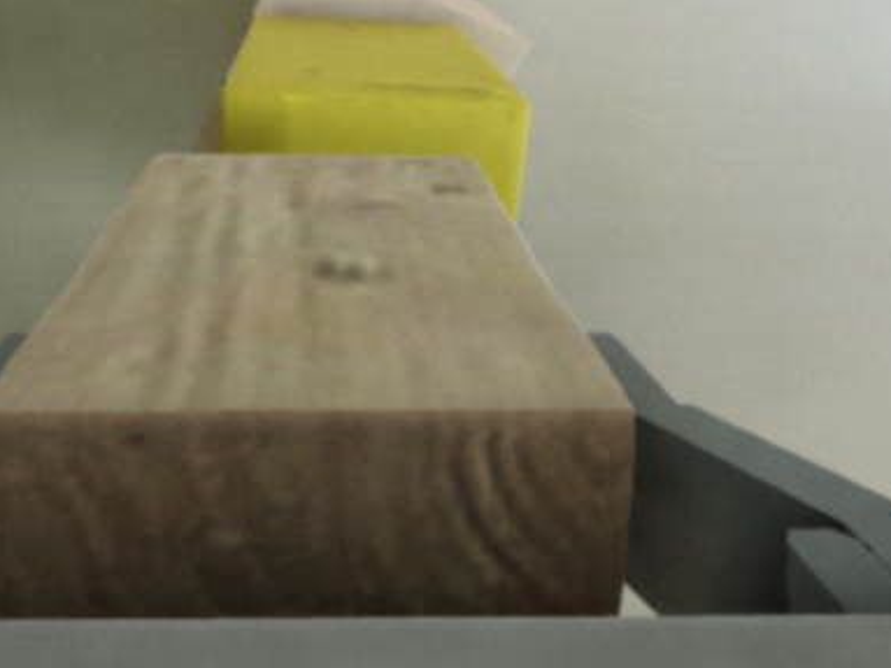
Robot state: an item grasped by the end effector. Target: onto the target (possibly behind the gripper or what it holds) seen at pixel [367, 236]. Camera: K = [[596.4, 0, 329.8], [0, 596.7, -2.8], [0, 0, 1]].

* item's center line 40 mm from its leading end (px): (308, 559)
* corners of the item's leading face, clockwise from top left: (156, 151), (471, 152), (459, 437), (163, 438)
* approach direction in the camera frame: [-0.02, -0.20, 0.98]
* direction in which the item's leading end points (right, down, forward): [-0.02, -0.12, 0.99]
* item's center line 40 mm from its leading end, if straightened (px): (308, 586)
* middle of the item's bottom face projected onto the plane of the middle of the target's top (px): (314, 223)
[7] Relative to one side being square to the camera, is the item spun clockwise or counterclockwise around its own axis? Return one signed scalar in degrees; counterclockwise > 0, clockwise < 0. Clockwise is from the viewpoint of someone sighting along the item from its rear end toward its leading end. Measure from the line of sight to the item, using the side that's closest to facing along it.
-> 1
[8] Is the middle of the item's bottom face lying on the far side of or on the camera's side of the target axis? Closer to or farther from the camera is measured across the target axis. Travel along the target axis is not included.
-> camera's side
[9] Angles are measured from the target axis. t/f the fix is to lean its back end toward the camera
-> false
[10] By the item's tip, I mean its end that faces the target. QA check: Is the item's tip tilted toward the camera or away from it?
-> The tip is tilted 4° away from the camera.
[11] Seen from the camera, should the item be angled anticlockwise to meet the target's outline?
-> No
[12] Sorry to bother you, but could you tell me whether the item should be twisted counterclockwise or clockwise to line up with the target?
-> Clockwise
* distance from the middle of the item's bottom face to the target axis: 11.0 mm
